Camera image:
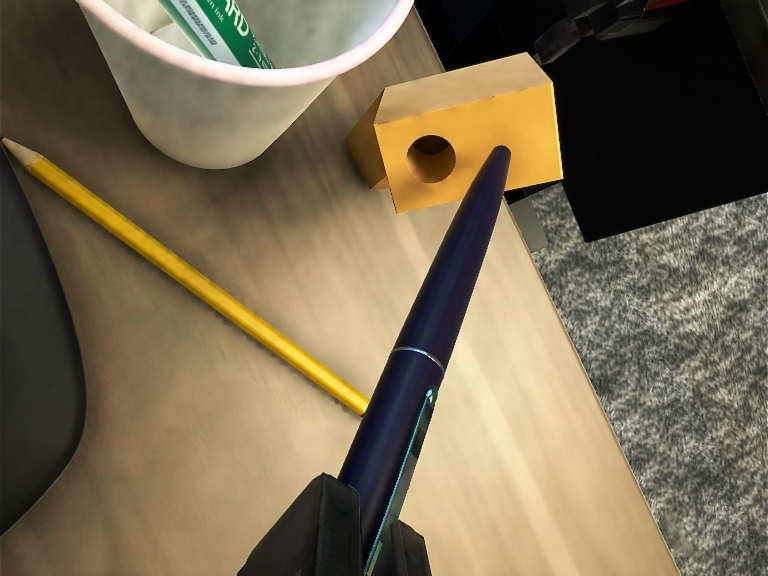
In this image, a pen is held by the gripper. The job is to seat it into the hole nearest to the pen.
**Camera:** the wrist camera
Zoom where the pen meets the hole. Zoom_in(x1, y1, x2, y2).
zoom_in(370, 70, 640, 340)
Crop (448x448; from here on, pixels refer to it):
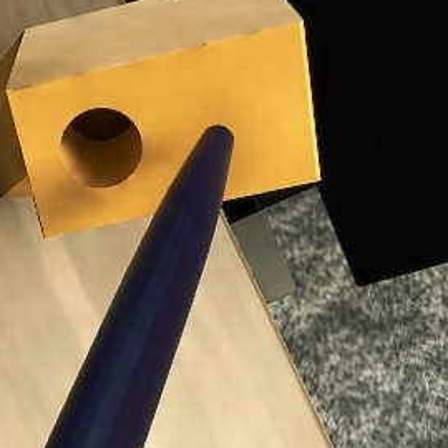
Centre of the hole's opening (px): (101, 148)
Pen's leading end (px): (218, 139)
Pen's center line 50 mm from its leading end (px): (129, 361)
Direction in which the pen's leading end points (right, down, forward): [0.35, -0.70, 0.63]
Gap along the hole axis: 7 mm
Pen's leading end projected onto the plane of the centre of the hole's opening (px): (213, 125)

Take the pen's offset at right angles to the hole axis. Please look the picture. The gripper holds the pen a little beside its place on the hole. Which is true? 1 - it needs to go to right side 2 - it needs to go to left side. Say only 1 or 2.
2

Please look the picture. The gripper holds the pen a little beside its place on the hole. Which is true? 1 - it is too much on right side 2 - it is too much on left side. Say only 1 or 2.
1

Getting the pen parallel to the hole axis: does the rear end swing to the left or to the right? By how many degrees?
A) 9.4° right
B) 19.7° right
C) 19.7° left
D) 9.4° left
B

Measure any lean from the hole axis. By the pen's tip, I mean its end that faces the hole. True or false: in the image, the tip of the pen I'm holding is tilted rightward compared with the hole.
True

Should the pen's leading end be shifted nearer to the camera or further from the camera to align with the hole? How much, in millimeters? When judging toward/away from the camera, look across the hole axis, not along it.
0 mm

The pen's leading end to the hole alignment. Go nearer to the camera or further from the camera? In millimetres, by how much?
0 mm

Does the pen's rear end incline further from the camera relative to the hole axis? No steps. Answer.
Yes
